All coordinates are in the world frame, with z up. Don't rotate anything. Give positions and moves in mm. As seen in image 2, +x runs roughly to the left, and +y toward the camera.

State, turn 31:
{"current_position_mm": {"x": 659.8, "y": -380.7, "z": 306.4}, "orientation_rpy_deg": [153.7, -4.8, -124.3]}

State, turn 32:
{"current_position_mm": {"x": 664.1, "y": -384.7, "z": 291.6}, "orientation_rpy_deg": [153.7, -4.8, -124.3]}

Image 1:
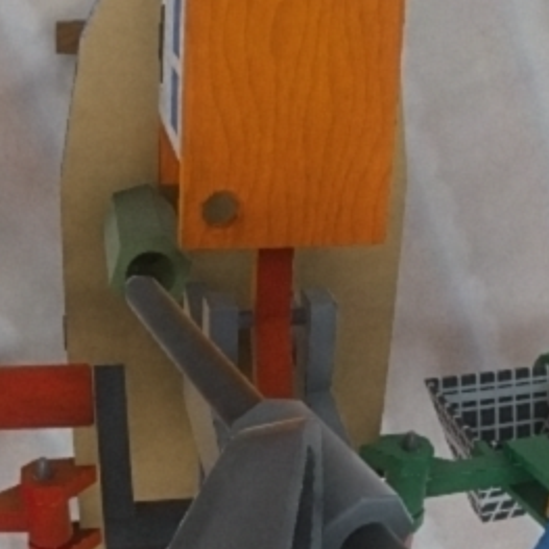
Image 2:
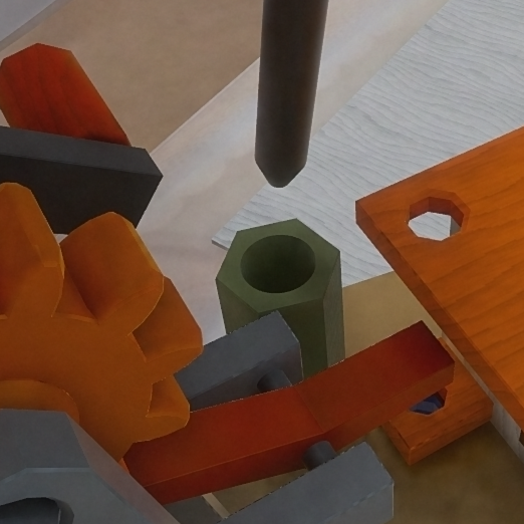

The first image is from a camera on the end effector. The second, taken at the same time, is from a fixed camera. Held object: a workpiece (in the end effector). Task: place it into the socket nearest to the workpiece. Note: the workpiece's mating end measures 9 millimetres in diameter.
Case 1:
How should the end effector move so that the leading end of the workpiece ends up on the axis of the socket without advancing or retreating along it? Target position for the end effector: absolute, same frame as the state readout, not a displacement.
{"x": 665.6, "y": -377.9, "z": 291.6}
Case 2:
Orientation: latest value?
[153.7, -4.8, -124.3]
